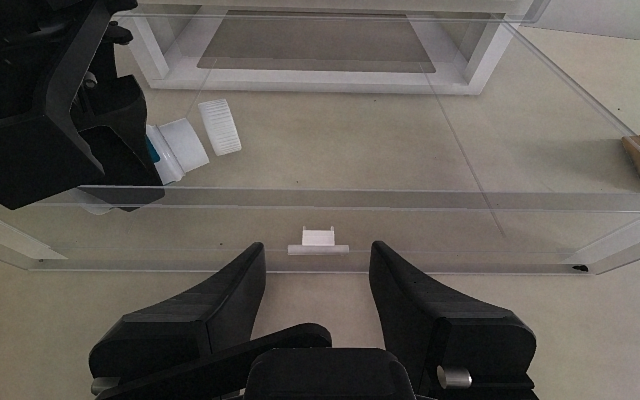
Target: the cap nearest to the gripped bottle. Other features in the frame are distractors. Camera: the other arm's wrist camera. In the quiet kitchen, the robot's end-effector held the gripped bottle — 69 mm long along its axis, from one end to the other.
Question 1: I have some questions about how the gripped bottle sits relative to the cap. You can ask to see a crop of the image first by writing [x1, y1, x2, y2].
[140, 80, 250, 190]
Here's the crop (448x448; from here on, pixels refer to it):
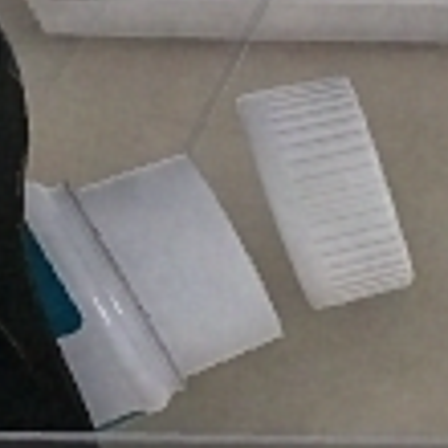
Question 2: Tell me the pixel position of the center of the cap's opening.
[277, 207]
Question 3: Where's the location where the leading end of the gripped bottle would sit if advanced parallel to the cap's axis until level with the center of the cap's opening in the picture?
[283, 235]
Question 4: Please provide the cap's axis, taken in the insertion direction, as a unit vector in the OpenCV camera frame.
[0.92, -0.31, 0.25]
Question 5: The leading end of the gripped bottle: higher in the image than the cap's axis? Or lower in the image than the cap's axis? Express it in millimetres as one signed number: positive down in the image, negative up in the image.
+4.6
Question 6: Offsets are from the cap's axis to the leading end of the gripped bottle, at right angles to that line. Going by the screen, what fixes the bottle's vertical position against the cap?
Bring it higher
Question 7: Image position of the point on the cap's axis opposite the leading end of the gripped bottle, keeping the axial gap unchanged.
[228, 218]
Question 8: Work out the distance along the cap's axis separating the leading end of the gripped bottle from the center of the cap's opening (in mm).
8.0
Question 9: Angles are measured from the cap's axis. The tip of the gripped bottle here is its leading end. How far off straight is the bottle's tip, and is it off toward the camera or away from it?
11°, away from the camera
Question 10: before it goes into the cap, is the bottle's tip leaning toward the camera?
no
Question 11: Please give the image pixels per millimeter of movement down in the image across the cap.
6.3
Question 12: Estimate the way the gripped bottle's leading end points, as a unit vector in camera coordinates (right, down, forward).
[0.80, -0.47, 0.37]
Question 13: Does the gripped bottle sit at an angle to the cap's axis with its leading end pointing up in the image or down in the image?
up
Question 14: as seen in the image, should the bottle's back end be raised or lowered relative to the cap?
it should be raised.
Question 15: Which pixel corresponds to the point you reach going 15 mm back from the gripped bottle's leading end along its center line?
[139, 284]
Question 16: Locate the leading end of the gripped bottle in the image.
[233, 247]
